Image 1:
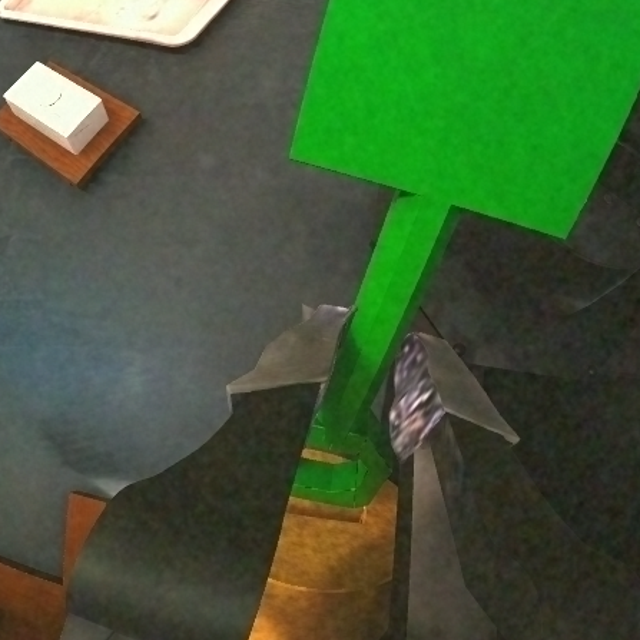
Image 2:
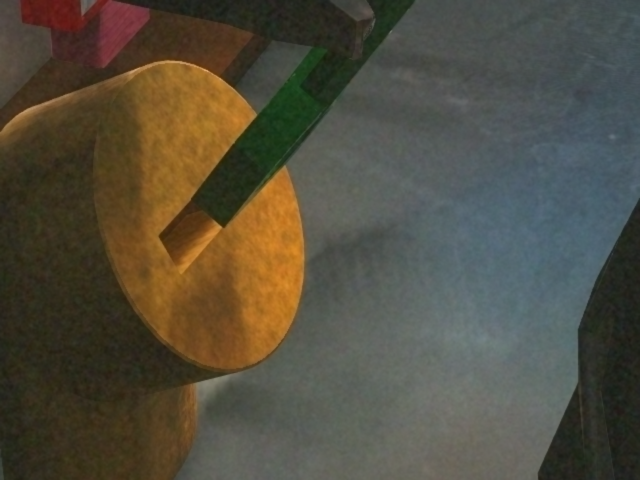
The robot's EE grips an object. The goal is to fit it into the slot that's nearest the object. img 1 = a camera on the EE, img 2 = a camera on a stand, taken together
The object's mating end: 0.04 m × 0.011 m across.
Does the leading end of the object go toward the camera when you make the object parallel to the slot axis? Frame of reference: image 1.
yes
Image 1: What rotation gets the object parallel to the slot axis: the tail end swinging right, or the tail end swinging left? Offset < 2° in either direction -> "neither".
left
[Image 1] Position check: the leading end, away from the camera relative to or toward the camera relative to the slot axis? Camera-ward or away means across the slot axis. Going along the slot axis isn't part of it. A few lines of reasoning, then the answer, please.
Image 1: leading end at (307, 485), slot at (309, 506)
Image 2: leading end at (238, 182), slot at (206, 214)
Let g be the gap along the axis, d the offset away from image 1's camera, and s the offset to the right in image 1
s ≈ -2.3 mm
In image 1 it looks 6.7 mm out along the axis: 0.8 g + 0.61 d = 6.7
In image 2 it looks -5.4 mm across the axis (down is positive): 0.97 d + 0.24 s = -5.4
Solving: g = 12.2 mm, d = -5.0 mm
Answer: toward
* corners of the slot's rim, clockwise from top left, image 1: (253, 486), (365, 504), (368, 524), (250, 506)
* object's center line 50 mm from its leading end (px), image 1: (346, 399)
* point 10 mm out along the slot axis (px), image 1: (314, 484)
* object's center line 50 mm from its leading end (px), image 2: (332, 64)
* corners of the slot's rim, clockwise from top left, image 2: (230, 157), (251, 194), (180, 275), (158, 235)
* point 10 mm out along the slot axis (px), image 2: (235, 205)
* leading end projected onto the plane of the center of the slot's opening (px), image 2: (202, 194)
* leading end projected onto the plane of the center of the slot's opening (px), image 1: (301, 513)
